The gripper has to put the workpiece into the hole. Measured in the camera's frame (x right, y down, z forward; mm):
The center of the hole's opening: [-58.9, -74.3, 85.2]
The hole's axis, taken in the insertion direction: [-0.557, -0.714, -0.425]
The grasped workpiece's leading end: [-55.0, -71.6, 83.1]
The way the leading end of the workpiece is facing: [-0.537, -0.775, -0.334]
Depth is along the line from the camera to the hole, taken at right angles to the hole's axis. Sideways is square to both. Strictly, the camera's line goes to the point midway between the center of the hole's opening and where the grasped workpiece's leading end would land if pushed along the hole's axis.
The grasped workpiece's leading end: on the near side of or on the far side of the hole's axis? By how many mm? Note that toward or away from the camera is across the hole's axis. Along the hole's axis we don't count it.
near side, 3.8 mm
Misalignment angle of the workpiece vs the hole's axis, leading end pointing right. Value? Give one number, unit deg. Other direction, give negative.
3
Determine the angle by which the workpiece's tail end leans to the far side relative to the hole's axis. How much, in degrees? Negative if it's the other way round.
-6
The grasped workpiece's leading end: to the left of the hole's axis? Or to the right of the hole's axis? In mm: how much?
right, 1.4 mm
